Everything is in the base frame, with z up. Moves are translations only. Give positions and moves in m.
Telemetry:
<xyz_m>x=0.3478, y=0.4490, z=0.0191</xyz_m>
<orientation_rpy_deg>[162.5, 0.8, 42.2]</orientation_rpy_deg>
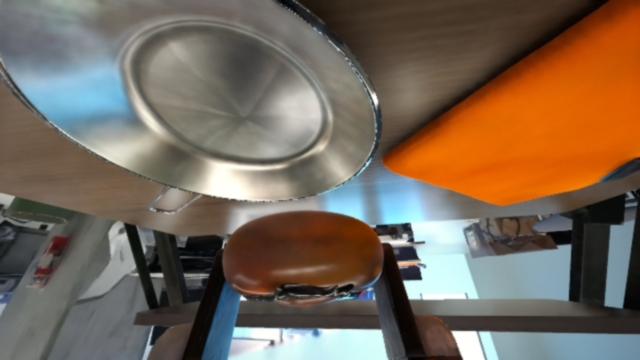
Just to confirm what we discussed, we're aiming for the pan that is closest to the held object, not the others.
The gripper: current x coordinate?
0.3478 m
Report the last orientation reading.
[162.5, 0.8, 42.2]
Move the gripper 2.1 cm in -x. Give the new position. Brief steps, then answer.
Now at x=0.3478, y=0.4490, z=0.0191
Move by x=-0.0210, y=0.0000, z=0.0000
x: 0.3478 - 0.0210 = 0.3268
y: 0.4490 + 0.0000 = 0.4490
z: 0.0191 + 0.0000 = 0.0191
Answer: x=0.3268, y=0.4490, z=0.0191
